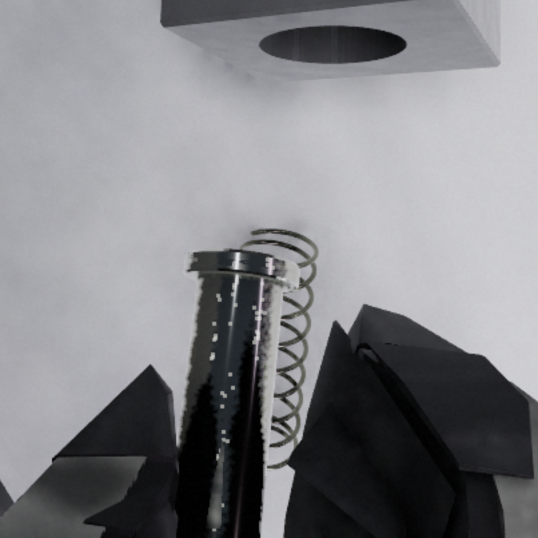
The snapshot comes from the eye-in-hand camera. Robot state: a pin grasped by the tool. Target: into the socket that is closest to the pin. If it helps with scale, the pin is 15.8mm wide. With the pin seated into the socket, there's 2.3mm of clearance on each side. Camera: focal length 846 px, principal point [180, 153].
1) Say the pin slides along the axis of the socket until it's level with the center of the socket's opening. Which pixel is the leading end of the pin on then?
[250, 44]
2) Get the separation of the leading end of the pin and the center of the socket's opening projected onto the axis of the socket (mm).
30.5 mm
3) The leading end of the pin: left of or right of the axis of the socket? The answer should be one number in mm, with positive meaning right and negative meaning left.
-11.5
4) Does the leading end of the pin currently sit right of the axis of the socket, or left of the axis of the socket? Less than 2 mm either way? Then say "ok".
Left
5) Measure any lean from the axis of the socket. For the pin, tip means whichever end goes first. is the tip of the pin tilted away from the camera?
yes
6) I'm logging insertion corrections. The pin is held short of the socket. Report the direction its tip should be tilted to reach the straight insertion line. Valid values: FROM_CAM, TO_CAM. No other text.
TO_CAM
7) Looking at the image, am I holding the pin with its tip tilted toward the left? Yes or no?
No
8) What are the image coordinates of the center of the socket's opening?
[331, 46]
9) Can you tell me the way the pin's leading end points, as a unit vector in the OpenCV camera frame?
[0.13, -0.95, 0.29]
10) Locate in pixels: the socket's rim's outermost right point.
[406, 47]
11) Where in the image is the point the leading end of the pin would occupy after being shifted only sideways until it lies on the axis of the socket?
[327, 264]
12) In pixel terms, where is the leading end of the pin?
[242, 260]
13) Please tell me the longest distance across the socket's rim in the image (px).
147 px
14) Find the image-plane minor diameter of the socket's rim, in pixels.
38 px
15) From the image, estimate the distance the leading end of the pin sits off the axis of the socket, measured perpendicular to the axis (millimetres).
11.5 mm
